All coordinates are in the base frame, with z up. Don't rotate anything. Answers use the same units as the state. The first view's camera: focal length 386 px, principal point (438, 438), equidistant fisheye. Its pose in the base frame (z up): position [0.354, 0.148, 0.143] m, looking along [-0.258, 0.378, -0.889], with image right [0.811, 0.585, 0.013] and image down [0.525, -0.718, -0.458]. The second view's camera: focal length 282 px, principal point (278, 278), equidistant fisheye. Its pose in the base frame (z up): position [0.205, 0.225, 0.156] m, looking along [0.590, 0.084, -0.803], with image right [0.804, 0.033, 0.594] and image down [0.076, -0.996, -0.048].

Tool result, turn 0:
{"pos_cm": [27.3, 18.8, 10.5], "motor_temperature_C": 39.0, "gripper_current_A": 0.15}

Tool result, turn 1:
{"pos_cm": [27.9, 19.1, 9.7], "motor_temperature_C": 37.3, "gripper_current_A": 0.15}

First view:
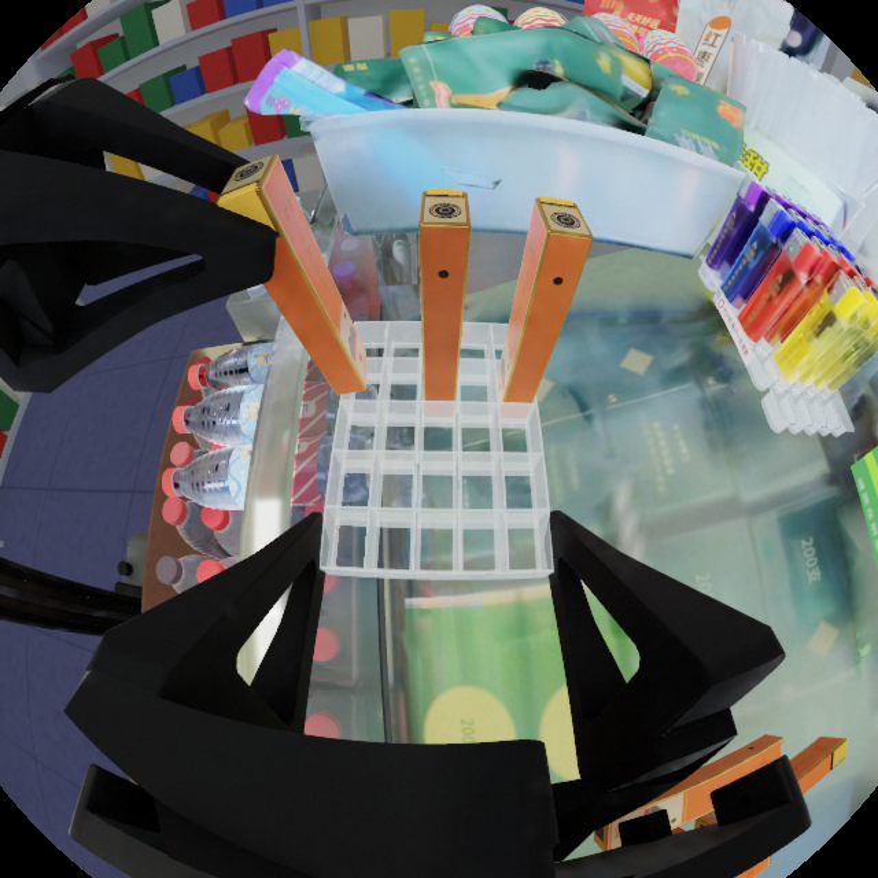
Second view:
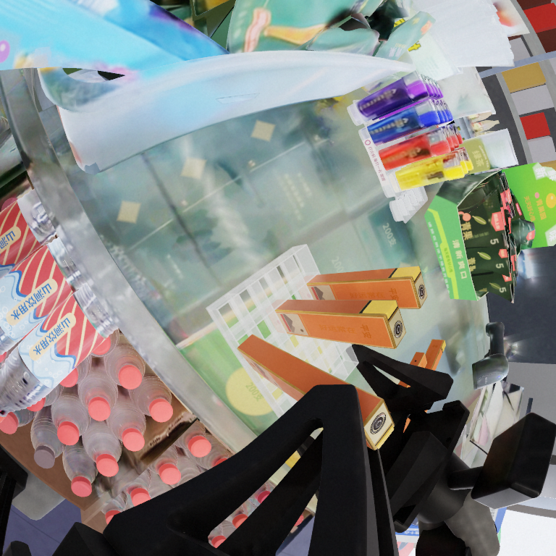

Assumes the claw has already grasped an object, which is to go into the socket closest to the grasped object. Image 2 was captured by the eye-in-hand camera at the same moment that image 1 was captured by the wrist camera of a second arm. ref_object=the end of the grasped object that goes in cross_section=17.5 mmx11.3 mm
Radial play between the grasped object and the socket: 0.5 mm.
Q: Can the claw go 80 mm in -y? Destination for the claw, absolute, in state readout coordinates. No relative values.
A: [27.9, 11.1, 9.7]
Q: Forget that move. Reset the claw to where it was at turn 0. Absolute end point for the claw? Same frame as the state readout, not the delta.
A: [27.3, 18.8, 10.5]
